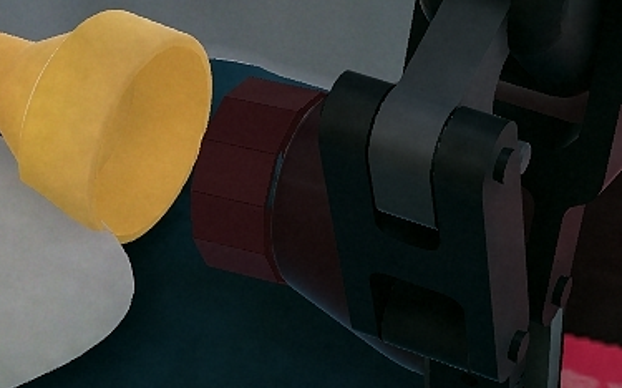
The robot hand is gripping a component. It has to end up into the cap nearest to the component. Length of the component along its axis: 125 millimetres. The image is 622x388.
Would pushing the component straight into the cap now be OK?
No. Tilt the component's tail end 8° down in the image, pivoting on its leading end. Then guide it straight in.
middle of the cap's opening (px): [152, 141]
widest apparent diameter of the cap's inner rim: 202 px
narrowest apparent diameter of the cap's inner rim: 91 px
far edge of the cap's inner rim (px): [193, 157]
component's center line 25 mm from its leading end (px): [358, 200]
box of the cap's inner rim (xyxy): [94, 46, 207, 235]
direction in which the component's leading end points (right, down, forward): [-0.87, -0.20, 0.46]
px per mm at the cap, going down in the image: 5.2
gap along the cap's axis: 19.7 mm
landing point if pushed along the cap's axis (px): [152, 138]
